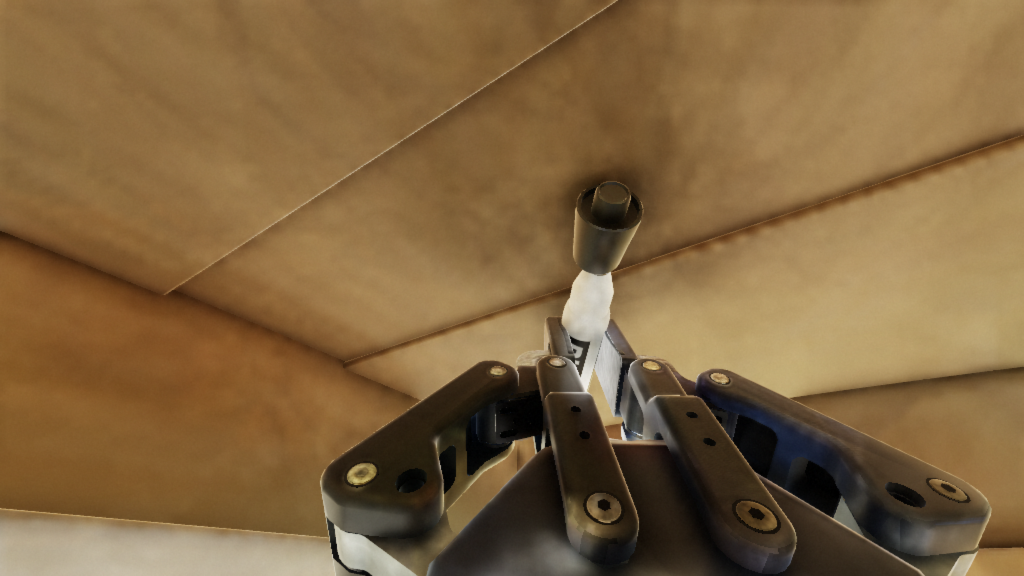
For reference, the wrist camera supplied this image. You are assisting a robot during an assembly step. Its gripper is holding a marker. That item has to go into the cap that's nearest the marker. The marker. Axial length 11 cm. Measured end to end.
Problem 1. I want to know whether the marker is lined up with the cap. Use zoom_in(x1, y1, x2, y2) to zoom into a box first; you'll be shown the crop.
zoom_in(510, 210, 690, 390)
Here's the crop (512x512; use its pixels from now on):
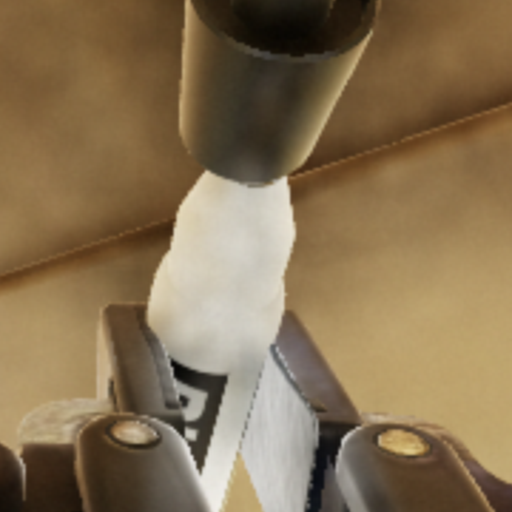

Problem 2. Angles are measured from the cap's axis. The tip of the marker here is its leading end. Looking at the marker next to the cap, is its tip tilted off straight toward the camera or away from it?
Its tip is tilted off away from the camera.

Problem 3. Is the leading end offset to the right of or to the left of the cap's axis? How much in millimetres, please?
right, 1.6 mm

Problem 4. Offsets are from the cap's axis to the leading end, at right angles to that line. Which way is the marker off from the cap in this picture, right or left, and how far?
Right, 1.6 mm

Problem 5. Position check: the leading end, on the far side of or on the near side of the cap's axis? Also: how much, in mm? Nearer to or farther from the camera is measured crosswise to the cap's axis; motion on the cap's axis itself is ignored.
near side, 1.7 mm

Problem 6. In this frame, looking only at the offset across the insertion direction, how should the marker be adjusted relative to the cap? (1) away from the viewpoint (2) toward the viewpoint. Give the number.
1
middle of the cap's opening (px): (245, 131)
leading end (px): (250, 164)
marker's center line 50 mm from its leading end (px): (187, 418)
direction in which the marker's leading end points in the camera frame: [0.04, -0.71, -0.70]
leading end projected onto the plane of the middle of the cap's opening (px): (256, 145)
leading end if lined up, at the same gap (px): (240, 149)
